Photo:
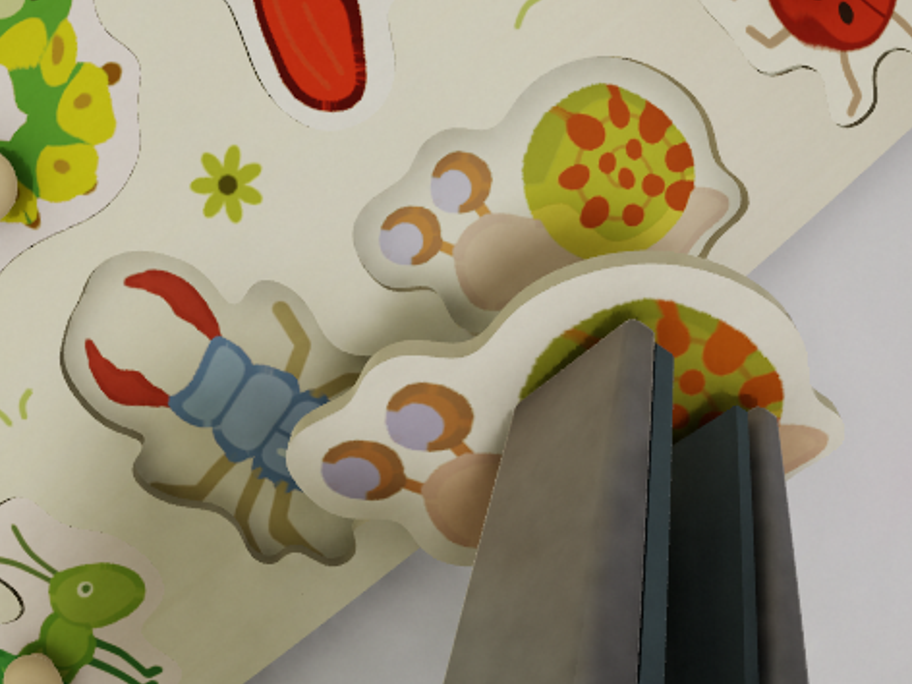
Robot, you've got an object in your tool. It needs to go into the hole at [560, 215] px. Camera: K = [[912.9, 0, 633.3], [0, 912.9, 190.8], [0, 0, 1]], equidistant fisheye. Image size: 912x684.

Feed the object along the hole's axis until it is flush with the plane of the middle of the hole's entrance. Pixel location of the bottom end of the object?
[489, 345]
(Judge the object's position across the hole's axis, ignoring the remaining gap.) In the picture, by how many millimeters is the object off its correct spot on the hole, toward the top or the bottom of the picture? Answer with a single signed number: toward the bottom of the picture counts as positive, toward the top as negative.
+23.3 mm
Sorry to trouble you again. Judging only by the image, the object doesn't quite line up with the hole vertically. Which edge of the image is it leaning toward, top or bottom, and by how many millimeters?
Bottom, 23.3 mm
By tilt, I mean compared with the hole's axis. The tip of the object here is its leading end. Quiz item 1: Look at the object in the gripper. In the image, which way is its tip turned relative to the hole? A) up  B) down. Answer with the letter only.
A
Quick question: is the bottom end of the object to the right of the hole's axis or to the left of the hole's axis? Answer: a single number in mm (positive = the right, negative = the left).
-14.1
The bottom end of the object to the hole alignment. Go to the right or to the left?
right
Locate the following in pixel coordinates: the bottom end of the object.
[565, 438]
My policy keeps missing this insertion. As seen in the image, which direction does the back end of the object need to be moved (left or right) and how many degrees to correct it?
Right, 13 degrees
